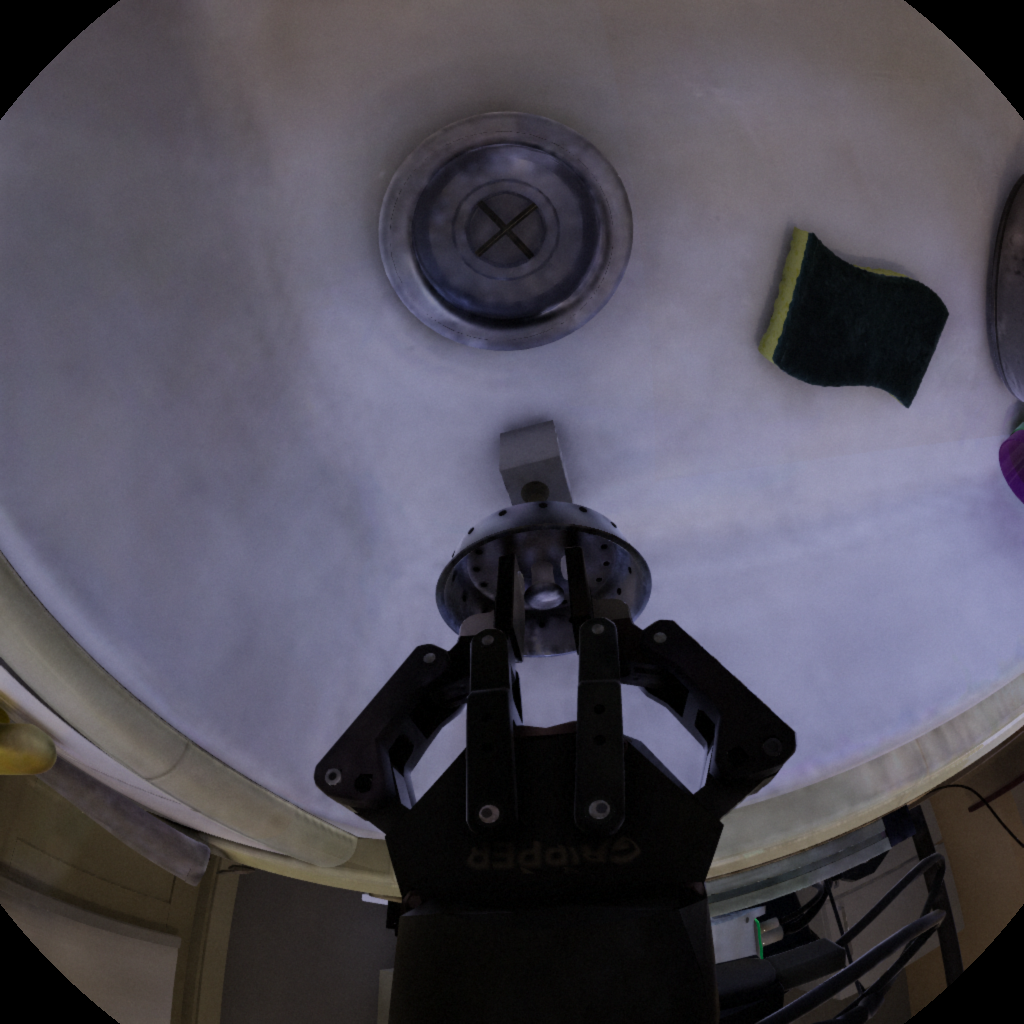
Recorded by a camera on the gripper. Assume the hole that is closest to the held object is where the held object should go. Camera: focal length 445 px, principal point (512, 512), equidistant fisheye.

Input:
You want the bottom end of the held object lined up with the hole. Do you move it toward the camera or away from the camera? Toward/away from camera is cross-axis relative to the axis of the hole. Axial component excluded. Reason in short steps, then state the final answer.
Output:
Leading end at (536, 498), hole at (535, 493)
Gap along the axis ≈ 1.5 mm
Pushed straight in, it lands at (536, 496)
Its miss has a component of 3.5 px away from the camera
Scale that way ≈ 1.71 px/mm
Offset = 3.5 / 1.71 = 2.0 mm
So: toward

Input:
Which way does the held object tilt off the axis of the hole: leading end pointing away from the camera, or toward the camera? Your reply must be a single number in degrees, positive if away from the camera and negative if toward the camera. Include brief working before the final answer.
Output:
Leading end at (536, 498)
50 mm back along its center line: (543, 580)
If it were straight, that would be at (542, 574)
The difference has a component of 5.4 px away from the camera
At about 1.75 px/mm, that's 5.4 / 1.75 = 3.1 mm
Its rear end leans asin(3.1 / 50) = 4° that way, so its leading end points toward the camera
So: -4

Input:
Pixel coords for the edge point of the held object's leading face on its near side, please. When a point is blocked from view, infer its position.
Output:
(535, 492)

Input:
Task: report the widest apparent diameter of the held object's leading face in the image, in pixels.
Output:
16 px

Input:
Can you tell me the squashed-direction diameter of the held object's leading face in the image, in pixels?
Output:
13 px

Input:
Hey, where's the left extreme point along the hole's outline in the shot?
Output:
(520, 494)

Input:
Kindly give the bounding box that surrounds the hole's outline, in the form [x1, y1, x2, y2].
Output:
[520, 481, 549, 504]

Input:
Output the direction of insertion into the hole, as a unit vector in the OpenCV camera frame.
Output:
[-0.01, -0.62, 0.79]

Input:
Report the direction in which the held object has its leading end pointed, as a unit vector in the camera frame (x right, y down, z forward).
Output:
[-0.01, -0.66, 0.75]

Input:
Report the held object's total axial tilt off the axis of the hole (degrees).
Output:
4 degrees
